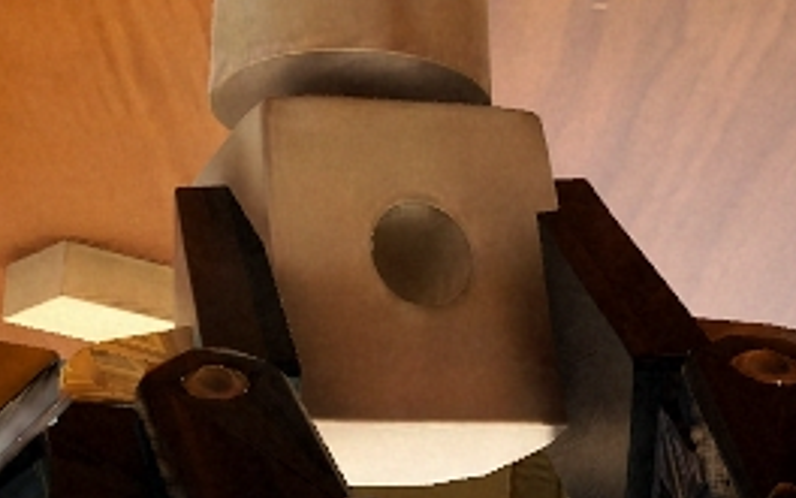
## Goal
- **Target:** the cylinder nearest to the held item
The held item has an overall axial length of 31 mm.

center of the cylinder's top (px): [348, 109]
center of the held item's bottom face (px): [351, 152]
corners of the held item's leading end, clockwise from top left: [258, 88], [544, 107], [430, 205], [178, 192]
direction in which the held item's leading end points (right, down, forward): [-0.03, -0.88, 0.48]
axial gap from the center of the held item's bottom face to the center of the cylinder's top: 3.4 mm
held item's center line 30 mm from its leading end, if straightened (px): [353, 453]
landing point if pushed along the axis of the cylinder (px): [351, 120]
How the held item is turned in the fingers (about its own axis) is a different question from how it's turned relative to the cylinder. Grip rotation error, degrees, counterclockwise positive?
-12.0°
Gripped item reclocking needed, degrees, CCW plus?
+12.0°
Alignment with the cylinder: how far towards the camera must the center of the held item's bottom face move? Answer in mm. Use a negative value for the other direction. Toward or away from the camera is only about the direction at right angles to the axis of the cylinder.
3.0
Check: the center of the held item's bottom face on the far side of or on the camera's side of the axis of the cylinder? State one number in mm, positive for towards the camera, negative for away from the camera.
-3.0
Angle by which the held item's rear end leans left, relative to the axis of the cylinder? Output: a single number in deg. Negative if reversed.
-5.2
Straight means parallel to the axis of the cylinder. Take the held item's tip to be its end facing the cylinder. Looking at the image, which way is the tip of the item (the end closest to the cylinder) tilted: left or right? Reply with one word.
left
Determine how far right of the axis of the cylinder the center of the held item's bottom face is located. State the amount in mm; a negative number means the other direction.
0.3
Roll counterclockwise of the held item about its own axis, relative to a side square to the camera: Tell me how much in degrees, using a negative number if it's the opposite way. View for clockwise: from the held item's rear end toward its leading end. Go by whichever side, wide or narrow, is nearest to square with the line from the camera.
-22.0
